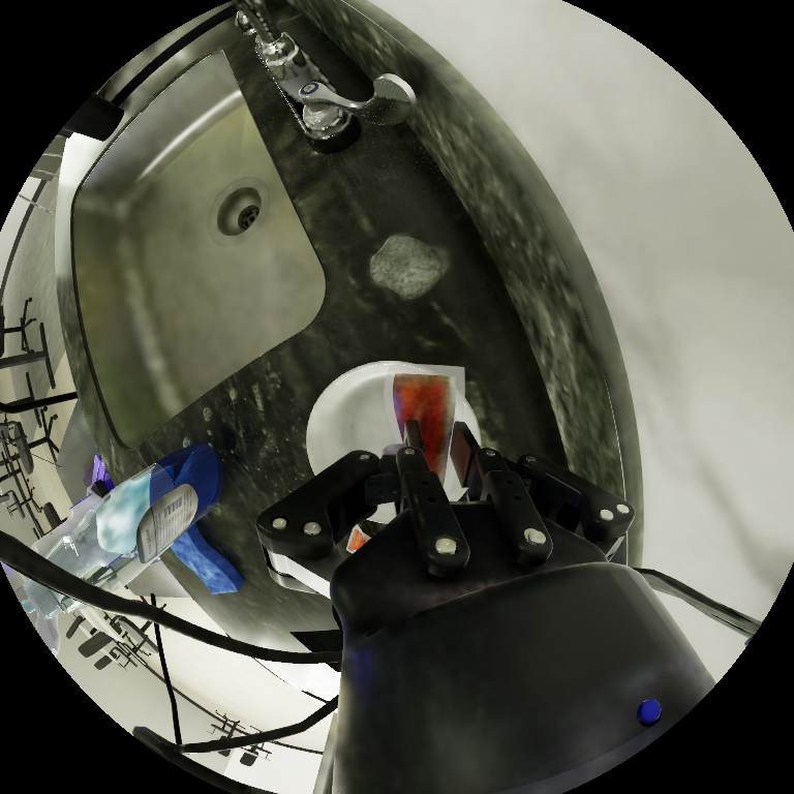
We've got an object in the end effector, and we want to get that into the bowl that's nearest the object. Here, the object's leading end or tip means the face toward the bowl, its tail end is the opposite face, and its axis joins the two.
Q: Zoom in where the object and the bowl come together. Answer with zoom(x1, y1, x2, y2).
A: zoom(220, 150, 660, 590)
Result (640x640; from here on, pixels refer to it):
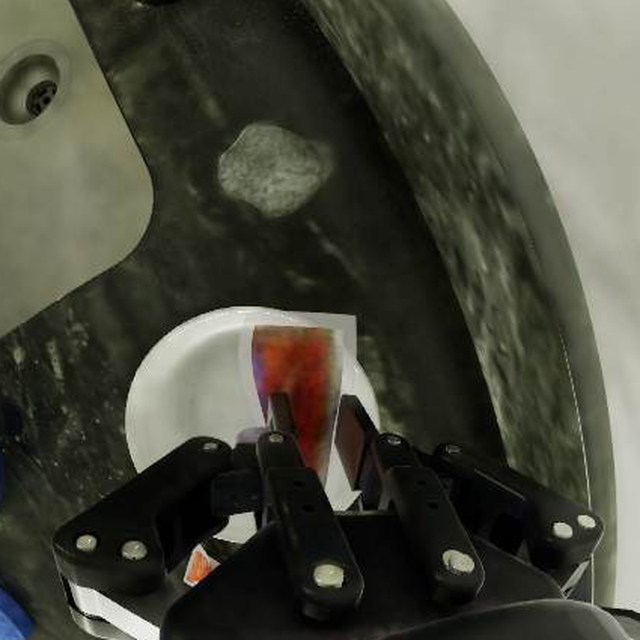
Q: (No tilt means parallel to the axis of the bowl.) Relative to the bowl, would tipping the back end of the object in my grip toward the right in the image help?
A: No
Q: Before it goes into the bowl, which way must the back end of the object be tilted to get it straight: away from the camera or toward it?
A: The back end must be tilted 6.2° away from the camera.
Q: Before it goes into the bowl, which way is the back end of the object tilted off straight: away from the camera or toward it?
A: The back end is tilted 6.2° toward the camera.
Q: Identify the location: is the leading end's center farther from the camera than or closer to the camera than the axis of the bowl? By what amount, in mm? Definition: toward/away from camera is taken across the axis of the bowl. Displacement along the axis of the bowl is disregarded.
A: closer, 14.5 mm
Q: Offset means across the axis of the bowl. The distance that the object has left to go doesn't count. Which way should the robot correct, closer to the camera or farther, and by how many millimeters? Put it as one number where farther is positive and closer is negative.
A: +14.5 mm
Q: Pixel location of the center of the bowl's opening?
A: [249, 438]
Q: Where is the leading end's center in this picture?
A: [287, 426]
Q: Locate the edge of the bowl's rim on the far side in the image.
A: [232, 538]
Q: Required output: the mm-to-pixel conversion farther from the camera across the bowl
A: 2.0
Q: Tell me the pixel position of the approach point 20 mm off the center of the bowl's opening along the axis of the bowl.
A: [243, 457]
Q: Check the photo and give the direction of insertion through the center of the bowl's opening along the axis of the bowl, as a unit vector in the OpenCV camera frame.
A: [0.09, -0.21, 0.97]
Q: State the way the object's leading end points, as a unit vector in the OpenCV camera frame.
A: [-0.03, -0.12, 0.99]
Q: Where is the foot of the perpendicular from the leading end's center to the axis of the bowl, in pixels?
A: [245, 452]
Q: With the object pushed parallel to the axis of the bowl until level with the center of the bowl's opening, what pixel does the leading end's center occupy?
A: [288, 414]
